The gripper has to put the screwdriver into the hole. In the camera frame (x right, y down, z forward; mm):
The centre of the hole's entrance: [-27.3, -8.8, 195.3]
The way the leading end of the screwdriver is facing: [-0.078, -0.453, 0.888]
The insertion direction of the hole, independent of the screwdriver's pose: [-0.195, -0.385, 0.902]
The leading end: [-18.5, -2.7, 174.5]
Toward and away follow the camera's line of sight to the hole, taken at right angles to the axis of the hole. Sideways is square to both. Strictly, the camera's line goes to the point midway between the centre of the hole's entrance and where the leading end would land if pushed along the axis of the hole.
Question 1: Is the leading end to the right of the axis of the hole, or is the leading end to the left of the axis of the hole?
right

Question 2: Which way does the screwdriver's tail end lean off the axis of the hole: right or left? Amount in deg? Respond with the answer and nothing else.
7° left

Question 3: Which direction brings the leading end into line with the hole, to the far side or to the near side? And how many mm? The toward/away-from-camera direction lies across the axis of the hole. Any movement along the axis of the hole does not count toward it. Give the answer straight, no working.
1.8 mm to the far side

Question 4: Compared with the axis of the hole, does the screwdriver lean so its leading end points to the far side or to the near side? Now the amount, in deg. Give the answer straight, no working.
3° to the near side
